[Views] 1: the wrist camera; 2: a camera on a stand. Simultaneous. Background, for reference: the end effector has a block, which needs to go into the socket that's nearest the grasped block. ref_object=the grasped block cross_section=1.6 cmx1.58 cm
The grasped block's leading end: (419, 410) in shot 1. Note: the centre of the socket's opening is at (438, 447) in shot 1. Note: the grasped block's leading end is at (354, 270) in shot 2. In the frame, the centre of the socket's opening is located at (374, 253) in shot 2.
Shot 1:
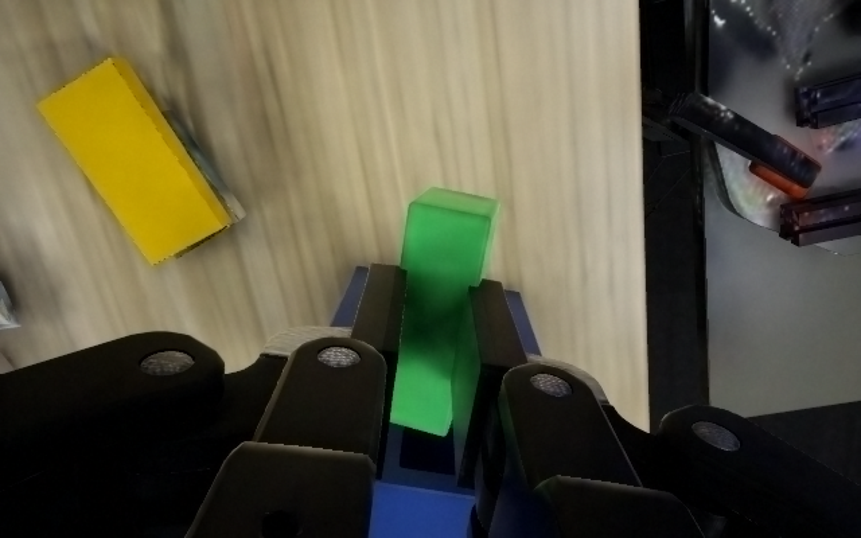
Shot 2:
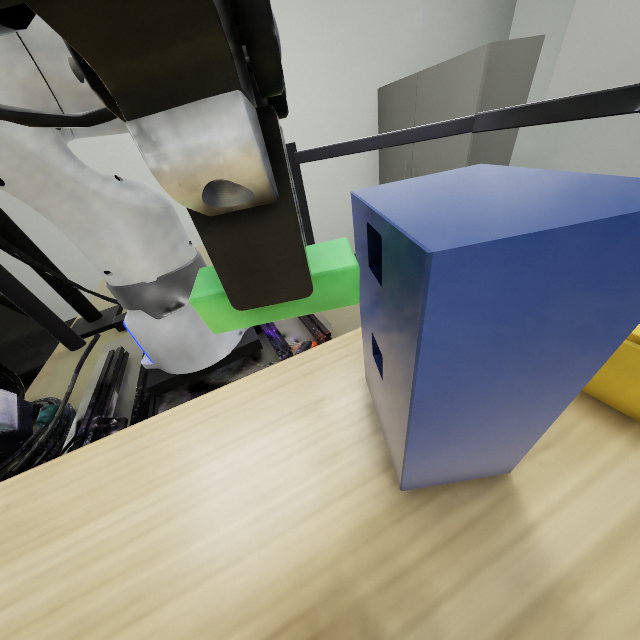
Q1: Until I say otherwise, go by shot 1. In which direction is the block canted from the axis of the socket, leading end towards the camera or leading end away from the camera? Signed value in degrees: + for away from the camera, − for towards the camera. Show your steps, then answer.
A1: If it were straight, the block would be seen about 56° from end-on
It's seen about 56° from end-on
Its tail end leans 56 - 56 = 0°
Answer: 0

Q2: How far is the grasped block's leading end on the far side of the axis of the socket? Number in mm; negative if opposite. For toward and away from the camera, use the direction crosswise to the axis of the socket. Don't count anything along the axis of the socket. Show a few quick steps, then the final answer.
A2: Shot 1: leading end at (419, 410), socket at (438, 447)
Shot 2: leading end at (354, 270), socket at (374, 253)
Let g be the gap along the axis, d the offset away from shot 1's camera, and s the offset to the right in shot 1
s ≈ -5.9 mm
In shot 1 it looks 7.0 mm out along the axis: 0.79 g + 0.61 d + 0.02 s = 7.0
In shot 2 it looks 3.9 mm across the axis (down is positive): 0.87 d - 0.49 s = 3.9
Solving: g = 8.1 mm, d = 1.2 mm
Answer: +1.2

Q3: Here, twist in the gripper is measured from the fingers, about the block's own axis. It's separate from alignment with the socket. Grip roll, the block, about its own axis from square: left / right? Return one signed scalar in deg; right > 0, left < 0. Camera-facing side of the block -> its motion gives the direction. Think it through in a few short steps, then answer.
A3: Across its leading end, its midline runs from (386, 400) to (452, 419)
Square in the fingers, that would run from (384, 405) to (453, 414)
So it's rolled about 14° left
Answer: -14

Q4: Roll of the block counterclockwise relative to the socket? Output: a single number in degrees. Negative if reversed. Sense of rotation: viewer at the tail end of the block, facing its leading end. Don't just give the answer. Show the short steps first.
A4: Across its leading end, its midline runs from (386, 400) to (452, 419)
Matched to the socket, that would run from (384, 405) to (453, 415)
So it's rolled about 13° clockwise
Answer: -13
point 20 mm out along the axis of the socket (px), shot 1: (453, 372)
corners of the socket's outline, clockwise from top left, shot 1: (403, 420), (472, 430), (476, 478), (398, 467)
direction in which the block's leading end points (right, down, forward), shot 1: [-0.16, 0.93, 0.33]
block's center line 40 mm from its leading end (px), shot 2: (231, 295)
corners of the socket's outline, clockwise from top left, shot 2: (366, 220), (381, 236), (382, 288), (368, 266)
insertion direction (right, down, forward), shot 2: [0.98, -0.19, -0.03]
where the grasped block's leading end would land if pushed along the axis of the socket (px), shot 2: (379, 265)
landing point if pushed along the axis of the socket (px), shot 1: (413, 439)

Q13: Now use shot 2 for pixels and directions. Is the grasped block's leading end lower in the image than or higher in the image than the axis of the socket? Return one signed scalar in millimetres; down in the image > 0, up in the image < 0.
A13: +4.1

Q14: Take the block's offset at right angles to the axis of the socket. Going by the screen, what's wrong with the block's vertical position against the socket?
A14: It's low
